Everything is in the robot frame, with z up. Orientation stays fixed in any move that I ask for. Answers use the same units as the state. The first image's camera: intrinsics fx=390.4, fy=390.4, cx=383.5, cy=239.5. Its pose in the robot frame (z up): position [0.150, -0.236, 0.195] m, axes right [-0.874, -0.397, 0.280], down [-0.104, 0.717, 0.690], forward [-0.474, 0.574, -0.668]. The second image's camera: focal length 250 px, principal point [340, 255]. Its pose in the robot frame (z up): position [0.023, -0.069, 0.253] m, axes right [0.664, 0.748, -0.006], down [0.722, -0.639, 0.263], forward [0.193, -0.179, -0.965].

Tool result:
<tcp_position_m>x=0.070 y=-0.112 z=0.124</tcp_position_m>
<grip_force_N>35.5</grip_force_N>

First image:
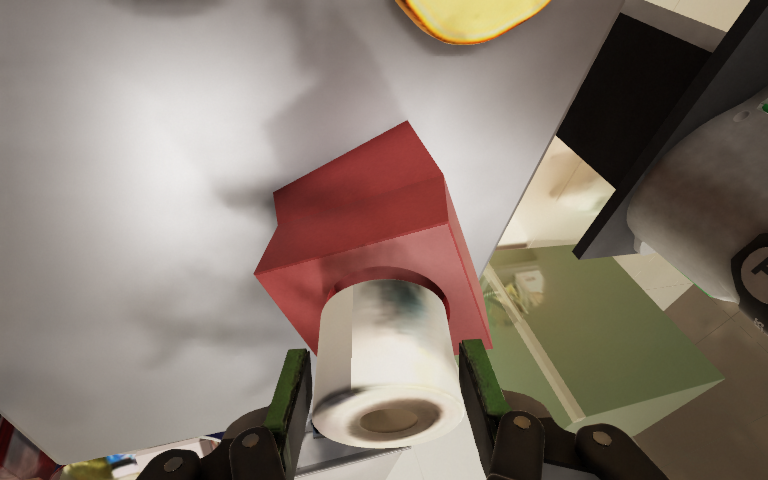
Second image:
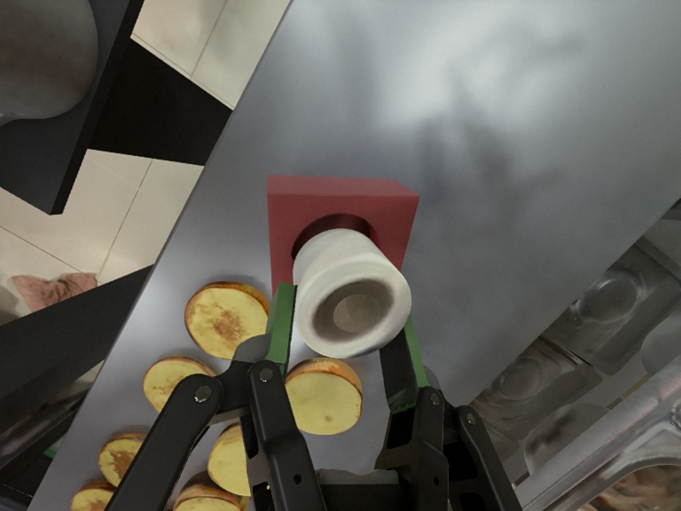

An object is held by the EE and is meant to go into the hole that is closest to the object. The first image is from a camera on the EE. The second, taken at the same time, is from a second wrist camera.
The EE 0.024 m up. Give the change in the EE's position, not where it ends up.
x=0.000 y=0.000 z=0.024
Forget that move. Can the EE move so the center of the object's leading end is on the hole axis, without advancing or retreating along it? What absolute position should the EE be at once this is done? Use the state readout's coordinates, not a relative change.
x=0.067 y=-0.107 z=0.125
